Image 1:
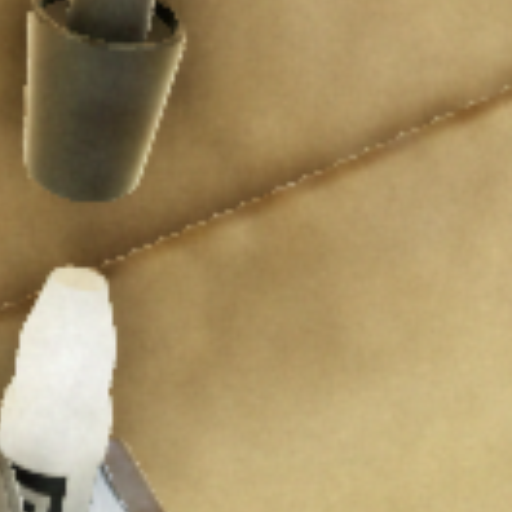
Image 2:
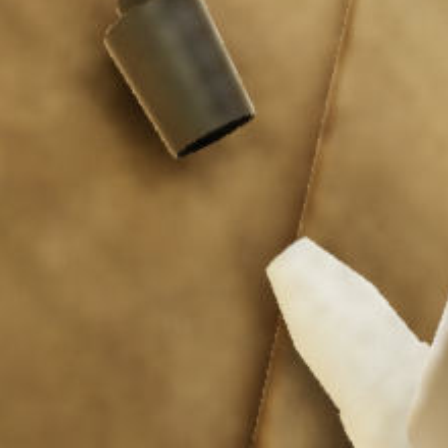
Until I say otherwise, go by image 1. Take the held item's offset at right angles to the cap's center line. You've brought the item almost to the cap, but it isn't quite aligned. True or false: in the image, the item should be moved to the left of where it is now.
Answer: True
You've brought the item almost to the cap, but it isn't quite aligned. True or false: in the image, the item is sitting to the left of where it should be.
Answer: False
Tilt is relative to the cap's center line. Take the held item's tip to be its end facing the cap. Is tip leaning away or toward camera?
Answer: away
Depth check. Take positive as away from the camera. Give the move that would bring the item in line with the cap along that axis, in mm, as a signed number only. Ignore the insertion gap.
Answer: -2.3
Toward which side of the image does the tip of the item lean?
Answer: Left
